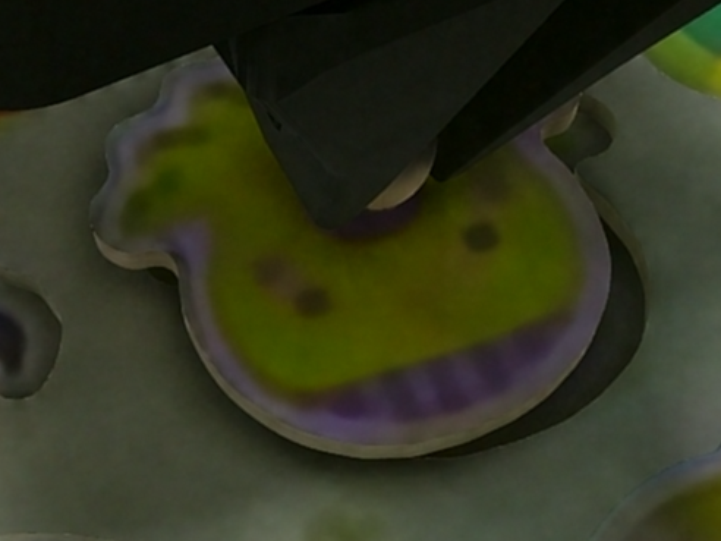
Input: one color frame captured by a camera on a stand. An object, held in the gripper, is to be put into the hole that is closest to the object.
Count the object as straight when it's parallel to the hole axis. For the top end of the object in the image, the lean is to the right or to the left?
right
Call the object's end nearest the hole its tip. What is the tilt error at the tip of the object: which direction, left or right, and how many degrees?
Left, 3°
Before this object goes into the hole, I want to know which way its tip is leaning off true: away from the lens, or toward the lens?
Away from the lens
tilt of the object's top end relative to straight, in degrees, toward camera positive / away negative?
+5°
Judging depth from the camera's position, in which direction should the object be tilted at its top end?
Away from the camera's position
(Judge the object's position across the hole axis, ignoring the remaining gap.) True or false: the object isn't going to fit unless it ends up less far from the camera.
False
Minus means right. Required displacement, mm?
-4.9 mm
